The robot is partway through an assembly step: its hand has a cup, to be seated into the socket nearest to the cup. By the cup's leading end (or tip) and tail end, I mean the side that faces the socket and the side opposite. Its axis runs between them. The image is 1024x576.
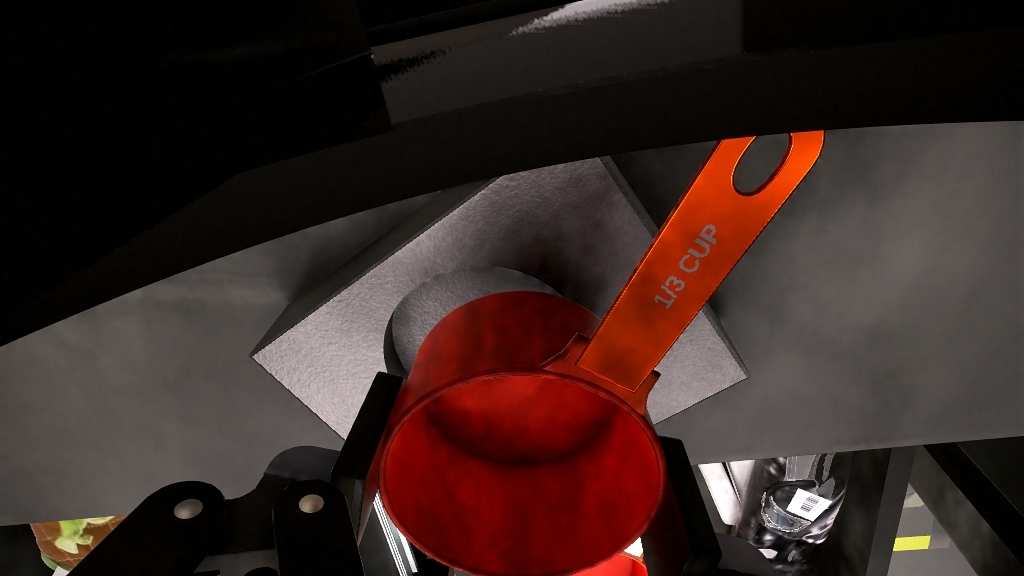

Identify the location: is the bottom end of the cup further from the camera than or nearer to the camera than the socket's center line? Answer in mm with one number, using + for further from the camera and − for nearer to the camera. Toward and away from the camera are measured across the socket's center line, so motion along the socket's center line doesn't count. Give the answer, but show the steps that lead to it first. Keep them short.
Leading end at (521, 381), socket at (486, 358)
Gap along the axis ≈ 15.6 mm
Pushed straight in, it lands at (521, 350)
Its miss has a component of 10.7 px nearer to the camera
Scale that way ≈ 2.67 px/mm
Offset = 10.7 / 2.67 = 4.0 mm
Answer: -4.0
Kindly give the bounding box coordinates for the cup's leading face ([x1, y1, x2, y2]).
[416, 288, 626, 460]
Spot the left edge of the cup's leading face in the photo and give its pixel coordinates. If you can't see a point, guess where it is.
(415, 374)
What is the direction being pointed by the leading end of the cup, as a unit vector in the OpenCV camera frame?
[0.01, -0.46, 0.89]
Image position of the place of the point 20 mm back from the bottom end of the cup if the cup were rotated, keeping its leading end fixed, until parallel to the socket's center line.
(519, 429)
